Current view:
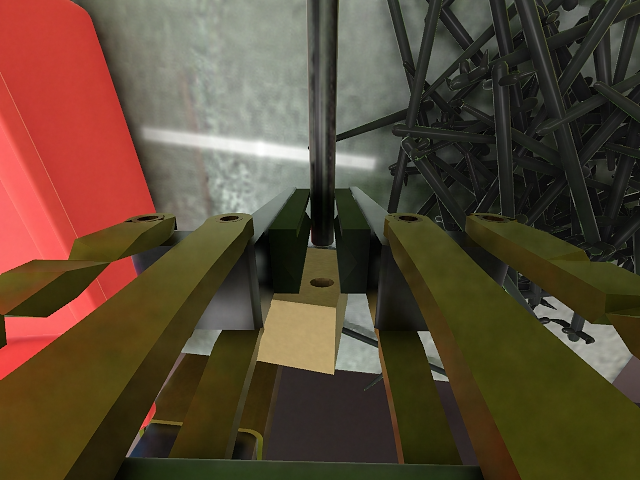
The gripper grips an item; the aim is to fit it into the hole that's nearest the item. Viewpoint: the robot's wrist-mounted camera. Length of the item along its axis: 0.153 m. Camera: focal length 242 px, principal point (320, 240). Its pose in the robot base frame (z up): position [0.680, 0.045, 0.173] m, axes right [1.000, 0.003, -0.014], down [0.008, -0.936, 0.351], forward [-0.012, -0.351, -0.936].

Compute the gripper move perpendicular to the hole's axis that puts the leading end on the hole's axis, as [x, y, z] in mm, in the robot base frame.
[-0.1, 0.0, -1.5]
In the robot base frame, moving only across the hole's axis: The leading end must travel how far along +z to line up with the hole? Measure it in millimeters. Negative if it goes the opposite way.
-1.5
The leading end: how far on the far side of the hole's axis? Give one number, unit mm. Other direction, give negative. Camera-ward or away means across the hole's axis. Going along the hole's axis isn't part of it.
-1.5
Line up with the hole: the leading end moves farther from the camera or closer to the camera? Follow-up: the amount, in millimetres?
farther, 1.5 mm
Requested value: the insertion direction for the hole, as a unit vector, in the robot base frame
[0.00, -1.00, 0.00]
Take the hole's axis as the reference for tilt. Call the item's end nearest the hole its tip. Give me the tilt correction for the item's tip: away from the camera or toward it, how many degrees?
Toward the camera, 3°
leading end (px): (322, 244)
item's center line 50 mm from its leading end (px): (322, 148)
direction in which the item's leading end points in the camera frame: [0.00, 0.91, 0.41]
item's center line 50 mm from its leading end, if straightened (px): (323, 148)
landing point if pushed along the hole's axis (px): (322, 283)
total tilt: 3 degrees
